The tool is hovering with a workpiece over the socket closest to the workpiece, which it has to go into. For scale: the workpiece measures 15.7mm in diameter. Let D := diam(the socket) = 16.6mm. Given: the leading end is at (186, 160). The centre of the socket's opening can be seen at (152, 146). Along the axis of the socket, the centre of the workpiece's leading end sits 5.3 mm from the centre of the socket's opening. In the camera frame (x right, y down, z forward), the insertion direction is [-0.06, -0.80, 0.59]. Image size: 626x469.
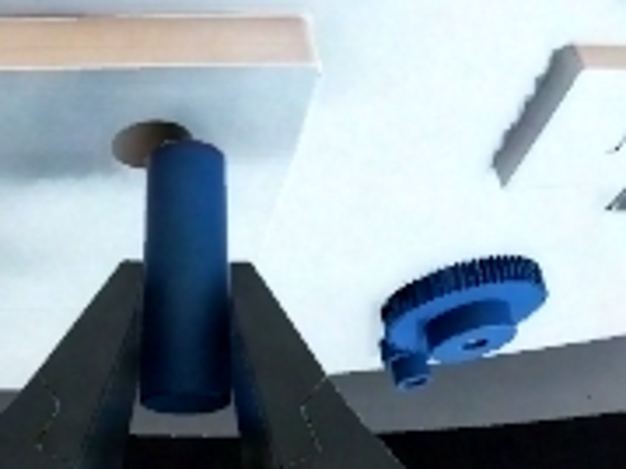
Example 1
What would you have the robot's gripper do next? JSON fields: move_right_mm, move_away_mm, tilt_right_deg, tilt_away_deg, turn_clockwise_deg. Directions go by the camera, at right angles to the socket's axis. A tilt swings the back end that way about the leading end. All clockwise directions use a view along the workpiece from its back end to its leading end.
{"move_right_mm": -6.5, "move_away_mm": 1.8, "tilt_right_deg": 5, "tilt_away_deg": -2, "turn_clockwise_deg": 0}
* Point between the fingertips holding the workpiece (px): (194, 271)
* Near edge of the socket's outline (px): (149, 121)
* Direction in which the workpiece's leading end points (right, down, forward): [0.03, -0.83, 0.56]
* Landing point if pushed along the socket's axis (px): (183, 138)
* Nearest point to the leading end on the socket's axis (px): (154, 168)
